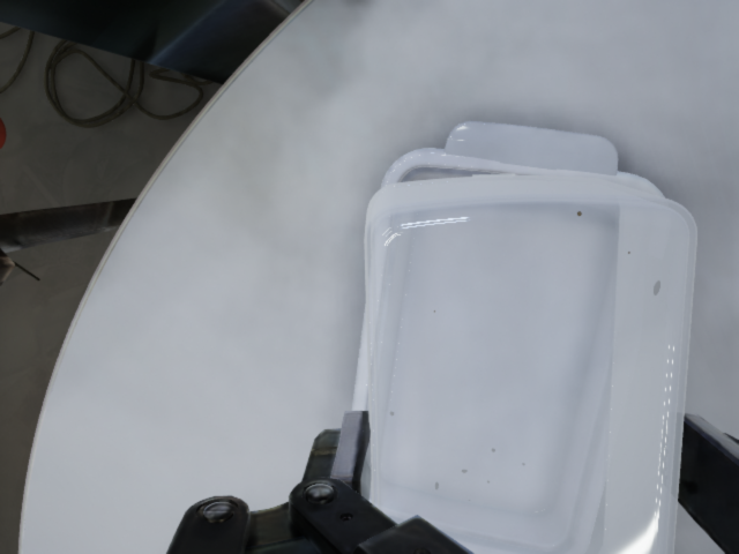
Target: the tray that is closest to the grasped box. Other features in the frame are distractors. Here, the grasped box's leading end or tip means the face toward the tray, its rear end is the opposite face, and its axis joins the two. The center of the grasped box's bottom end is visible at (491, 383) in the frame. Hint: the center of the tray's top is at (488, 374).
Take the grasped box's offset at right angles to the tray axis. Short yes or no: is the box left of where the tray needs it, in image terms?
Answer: No
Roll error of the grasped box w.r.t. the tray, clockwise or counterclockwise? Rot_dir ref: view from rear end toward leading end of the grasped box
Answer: Counterclockwise
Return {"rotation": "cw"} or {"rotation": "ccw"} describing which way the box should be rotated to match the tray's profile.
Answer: {"rotation": "cw"}
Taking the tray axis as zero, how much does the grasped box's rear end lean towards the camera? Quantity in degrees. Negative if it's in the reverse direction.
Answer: 2.0
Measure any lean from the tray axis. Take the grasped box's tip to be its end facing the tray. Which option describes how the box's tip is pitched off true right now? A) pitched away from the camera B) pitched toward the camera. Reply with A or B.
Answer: A
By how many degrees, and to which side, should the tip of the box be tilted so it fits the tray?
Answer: 6.7° to the right
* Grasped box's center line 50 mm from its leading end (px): (516, 450)
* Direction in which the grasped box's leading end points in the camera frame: [0.08, -0.17, 0.98]
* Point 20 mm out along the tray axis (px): (489, 396)
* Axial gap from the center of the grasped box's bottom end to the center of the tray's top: 10 mm
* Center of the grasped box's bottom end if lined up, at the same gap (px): (488, 384)
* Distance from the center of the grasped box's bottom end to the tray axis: 1 mm
